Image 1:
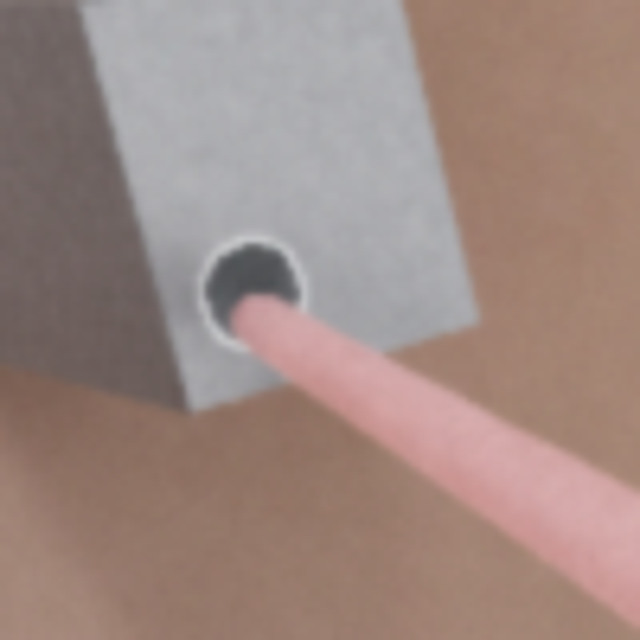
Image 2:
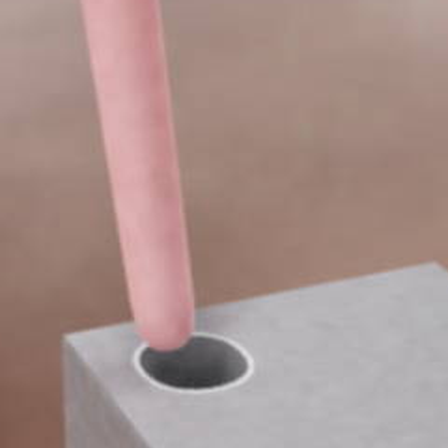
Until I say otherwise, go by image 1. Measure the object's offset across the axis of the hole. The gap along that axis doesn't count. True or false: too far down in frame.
True
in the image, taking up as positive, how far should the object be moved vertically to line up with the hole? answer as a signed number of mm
+1.7 mm
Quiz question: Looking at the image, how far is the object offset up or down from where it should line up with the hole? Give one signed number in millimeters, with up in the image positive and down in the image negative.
-1.7 mm
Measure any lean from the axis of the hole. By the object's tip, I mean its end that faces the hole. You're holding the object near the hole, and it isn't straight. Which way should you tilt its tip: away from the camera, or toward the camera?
toward
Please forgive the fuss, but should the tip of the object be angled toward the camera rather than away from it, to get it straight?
Yes
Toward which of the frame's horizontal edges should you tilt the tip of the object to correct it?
Toward the bottom edge
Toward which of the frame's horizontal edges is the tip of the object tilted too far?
Toward the top edge
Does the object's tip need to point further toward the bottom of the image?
Yes
